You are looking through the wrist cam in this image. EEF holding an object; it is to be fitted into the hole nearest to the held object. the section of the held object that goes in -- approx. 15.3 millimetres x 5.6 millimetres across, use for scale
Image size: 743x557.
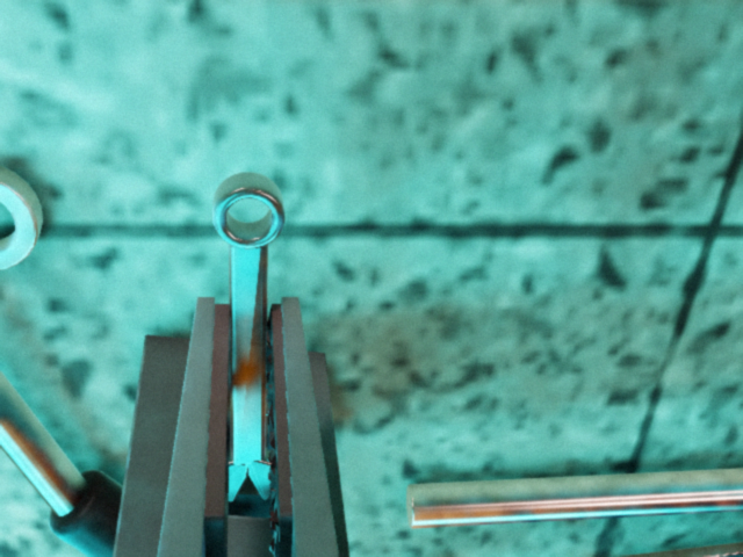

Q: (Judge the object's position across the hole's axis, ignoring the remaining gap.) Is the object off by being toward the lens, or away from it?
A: Away from the lens, 1.1 mm.
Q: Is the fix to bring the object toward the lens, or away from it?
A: Toward the lens, 1.1 mm.
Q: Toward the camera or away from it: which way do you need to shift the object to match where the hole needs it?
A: Toward
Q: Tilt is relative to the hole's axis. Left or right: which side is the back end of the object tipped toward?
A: Left
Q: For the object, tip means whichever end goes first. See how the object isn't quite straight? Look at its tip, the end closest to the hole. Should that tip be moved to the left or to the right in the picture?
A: Left
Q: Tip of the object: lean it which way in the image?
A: Left
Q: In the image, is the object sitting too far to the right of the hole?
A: No
